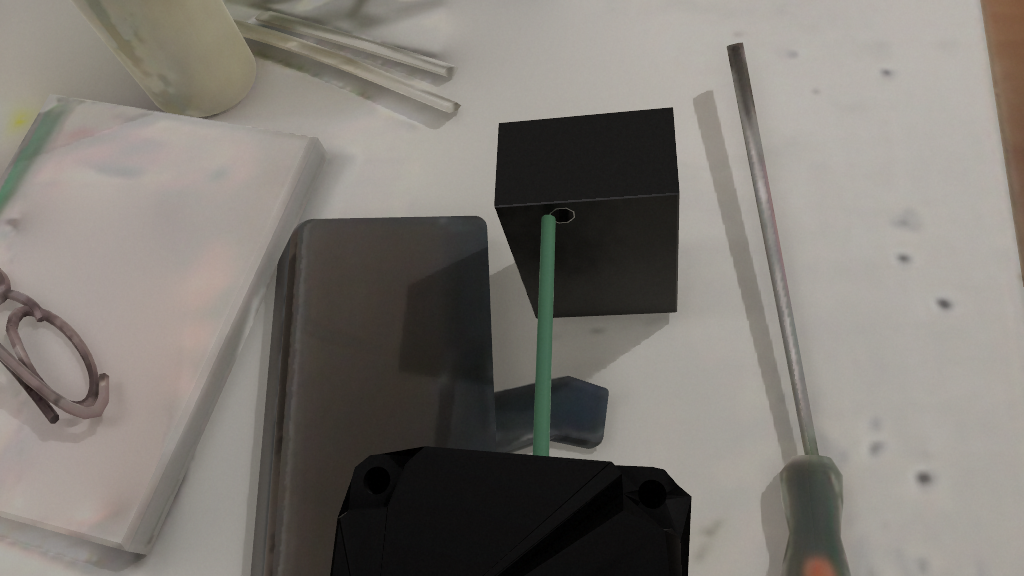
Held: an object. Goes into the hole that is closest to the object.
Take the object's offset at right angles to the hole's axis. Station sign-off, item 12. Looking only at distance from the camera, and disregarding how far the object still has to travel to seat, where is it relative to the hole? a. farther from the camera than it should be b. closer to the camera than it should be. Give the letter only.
b
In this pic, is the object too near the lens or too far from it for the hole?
Too near
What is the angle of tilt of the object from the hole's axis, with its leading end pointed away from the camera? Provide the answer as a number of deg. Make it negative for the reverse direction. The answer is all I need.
3
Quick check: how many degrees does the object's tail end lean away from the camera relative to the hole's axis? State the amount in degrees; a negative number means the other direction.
-3
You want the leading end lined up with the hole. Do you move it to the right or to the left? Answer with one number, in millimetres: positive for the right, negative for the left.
4.4
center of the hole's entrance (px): (562, 215)
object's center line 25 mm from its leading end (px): (546, 286)
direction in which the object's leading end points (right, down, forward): [0.05, -0.87, 0.49]
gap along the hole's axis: 2.4 mm
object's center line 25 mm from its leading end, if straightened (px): (547, 288)
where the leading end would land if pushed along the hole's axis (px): (548, 212)
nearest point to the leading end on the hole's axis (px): (562, 222)
